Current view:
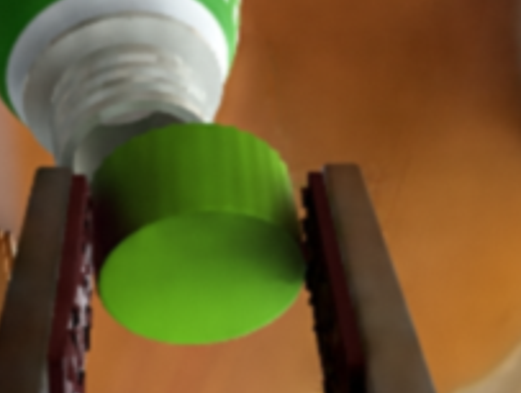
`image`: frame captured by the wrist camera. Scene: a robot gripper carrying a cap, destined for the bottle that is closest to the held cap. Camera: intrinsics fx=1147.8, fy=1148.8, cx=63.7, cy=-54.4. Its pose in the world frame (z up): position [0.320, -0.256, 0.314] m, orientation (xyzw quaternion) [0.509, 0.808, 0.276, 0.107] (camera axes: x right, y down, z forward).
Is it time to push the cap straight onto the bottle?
Not yet. Swing the cap's tail end 4° right, pivoting on its leading end. Shift the cap 6.3 mm left and 2.0 mm toward the camera. Then push it straight on.
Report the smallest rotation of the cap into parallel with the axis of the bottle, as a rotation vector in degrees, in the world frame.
[-3, -3, 0]
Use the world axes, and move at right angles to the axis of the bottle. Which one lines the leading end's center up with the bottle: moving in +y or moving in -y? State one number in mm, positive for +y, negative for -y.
-6.1
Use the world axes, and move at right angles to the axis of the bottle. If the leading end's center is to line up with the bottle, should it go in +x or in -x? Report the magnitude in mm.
+x, 2.5 mm
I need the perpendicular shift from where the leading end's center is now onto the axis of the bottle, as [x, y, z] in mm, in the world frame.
[2.5, -6.1, 0.0]
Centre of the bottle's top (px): (137, 158)
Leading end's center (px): (188, 195)
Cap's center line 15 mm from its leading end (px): (201, 275)
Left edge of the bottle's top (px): (61, 177)
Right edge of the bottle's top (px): (213, 140)
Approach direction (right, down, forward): [-0.11, -0.55, 0.83]
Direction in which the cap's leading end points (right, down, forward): [-0.04, -0.58, 0.81]
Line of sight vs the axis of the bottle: 45°
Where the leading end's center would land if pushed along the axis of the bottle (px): (177, 158)
